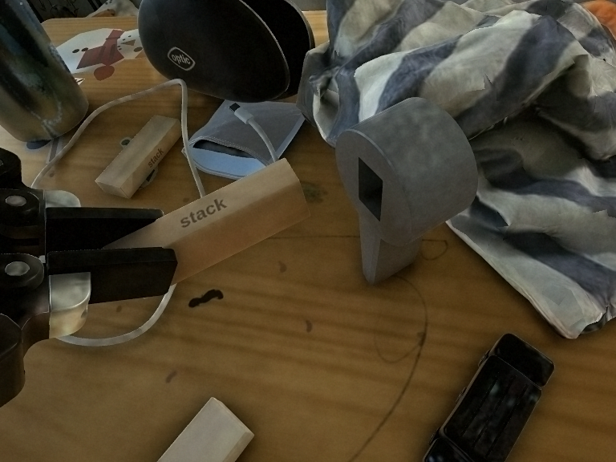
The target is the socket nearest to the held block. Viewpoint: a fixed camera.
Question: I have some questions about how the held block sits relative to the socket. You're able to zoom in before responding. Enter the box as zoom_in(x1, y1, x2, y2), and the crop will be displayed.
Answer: zoom_in(80, 0, 450, 370)
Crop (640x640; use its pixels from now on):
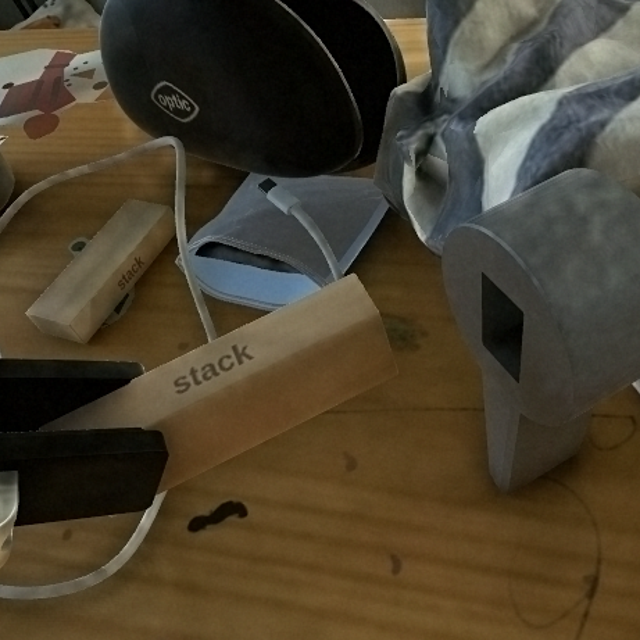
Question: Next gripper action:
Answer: Tilt the held block's tail end 7.0 degrees towards the camera, pivoting on its leading end. Move the held block 14.3 mm down in the image and 9.3 mm towards the camera. Then guide it straight in.
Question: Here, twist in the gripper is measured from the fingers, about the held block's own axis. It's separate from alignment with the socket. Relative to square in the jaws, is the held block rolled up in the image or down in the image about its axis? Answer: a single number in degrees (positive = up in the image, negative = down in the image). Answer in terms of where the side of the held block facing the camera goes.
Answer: +0.3
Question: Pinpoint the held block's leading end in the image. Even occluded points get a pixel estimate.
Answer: (378,325)
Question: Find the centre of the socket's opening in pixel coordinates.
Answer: (501,330)
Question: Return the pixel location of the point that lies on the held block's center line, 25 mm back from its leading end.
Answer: (280,373)
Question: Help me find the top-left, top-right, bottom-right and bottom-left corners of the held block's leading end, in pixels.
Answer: (354,270), (380,313), (399,374), (376,334)
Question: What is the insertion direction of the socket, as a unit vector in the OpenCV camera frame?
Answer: [0.86, -0.47, 0.20]
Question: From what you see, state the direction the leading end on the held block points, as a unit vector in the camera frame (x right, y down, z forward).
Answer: [0.89, -0.45, 0.08]
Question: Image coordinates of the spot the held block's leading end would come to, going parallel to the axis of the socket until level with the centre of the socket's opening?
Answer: (459,282)
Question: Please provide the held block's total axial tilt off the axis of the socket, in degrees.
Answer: 7.2
